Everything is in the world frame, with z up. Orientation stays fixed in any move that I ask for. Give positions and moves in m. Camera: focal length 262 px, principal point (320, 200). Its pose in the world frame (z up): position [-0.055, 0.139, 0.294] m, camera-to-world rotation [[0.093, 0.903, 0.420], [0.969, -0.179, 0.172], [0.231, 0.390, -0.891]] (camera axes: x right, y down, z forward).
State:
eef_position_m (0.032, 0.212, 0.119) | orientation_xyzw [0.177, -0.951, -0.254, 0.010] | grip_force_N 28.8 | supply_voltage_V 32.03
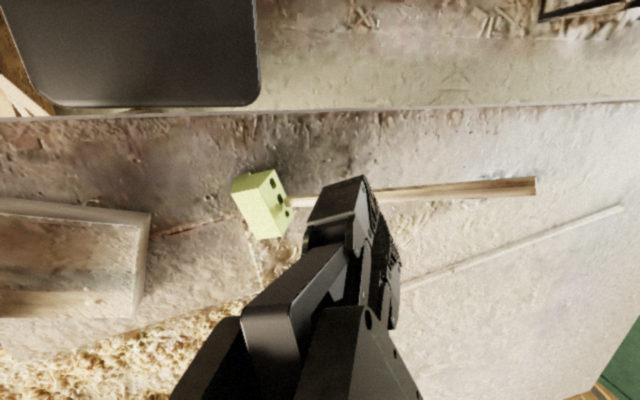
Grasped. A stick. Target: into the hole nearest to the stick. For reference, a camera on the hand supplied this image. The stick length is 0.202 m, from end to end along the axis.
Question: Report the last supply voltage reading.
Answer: 32.03 V

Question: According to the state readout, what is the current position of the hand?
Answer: (0.032, 0.212, 0.119)

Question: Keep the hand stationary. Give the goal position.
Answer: (0.032, 0.212, 0.119)
